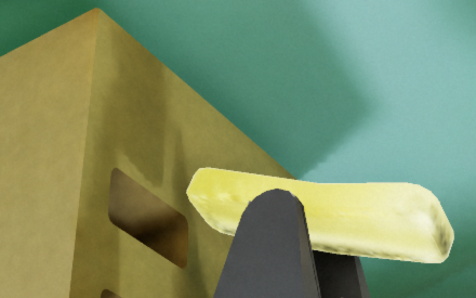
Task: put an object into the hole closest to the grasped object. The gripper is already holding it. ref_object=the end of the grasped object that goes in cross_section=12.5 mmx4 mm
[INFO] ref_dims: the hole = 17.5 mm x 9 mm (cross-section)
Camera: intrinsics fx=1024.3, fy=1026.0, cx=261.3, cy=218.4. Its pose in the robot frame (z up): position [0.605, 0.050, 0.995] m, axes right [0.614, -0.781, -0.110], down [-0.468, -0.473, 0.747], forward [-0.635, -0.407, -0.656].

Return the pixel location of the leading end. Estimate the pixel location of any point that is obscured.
(201,200)
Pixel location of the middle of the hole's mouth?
(150,219)
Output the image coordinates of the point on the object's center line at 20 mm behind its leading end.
(331,216)
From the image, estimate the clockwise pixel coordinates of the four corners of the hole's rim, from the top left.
(111,164), (188,219), (186,272), (106,220)
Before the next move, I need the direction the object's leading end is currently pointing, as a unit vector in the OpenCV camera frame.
[-0.83, -0.11, 0.54]
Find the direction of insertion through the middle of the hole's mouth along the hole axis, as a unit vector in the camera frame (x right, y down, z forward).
[-0.83, 0.29, 0.47]
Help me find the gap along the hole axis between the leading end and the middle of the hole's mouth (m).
0.0104
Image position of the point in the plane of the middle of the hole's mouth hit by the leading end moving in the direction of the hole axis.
(141,223)
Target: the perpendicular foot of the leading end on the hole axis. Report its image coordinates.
(210,197)
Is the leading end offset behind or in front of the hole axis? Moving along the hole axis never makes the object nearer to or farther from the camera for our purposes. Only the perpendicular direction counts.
in front
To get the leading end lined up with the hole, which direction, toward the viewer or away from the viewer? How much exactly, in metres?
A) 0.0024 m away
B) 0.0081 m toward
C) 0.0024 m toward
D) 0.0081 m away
A
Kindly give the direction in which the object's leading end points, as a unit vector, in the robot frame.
[-0.81, 0.48, -0.35]
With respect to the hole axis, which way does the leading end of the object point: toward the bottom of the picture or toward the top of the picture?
up
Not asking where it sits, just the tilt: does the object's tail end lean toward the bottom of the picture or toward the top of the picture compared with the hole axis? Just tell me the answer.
down
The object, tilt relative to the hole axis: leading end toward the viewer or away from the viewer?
away
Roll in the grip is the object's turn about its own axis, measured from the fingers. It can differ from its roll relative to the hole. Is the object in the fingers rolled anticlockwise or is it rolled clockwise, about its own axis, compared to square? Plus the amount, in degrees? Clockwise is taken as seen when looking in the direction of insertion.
10.8° clockwise
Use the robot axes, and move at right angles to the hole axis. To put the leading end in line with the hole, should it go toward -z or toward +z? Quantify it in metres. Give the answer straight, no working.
0.0018 m -z
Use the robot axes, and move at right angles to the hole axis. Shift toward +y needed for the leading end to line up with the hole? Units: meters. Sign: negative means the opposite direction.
-0.0014
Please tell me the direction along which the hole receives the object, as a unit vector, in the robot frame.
[-0.95, 0.32, 0.00]
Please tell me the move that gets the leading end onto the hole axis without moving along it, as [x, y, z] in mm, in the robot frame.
[-0.5, -1.4, -1.8]
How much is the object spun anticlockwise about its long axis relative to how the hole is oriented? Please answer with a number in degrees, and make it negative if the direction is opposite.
-5.6
